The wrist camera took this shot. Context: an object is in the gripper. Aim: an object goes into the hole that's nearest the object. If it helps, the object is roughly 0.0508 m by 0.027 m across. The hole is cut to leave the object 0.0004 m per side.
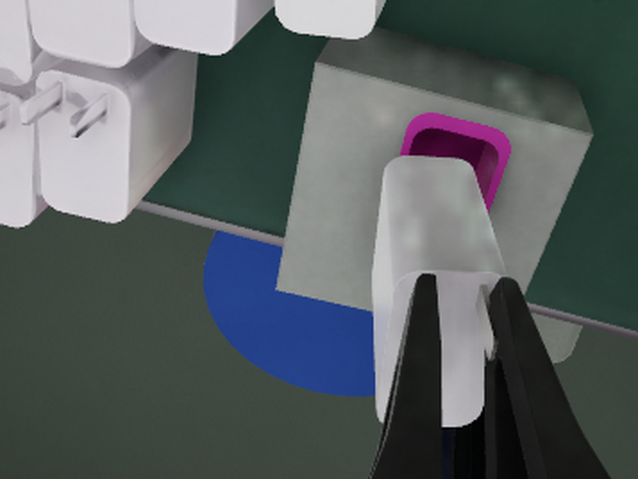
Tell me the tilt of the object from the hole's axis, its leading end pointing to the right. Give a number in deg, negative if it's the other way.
-10

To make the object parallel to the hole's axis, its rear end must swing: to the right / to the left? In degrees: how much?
10° left
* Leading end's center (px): [421, 228]
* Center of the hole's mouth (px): [440, 201]

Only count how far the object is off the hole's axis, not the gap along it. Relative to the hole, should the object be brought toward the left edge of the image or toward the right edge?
It should be brought toward the right edge.

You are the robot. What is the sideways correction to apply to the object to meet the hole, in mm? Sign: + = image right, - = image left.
+4.8 mm

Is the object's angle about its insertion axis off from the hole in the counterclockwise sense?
Yes.

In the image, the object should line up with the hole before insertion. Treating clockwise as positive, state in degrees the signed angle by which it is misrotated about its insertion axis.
-6°
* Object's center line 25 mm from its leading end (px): [429, 282]
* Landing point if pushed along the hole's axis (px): [425, 202]

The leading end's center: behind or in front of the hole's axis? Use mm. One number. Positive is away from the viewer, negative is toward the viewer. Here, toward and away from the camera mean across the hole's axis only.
1.0

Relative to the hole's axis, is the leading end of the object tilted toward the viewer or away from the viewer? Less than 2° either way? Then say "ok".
ok
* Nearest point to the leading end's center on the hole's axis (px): [437, 227]
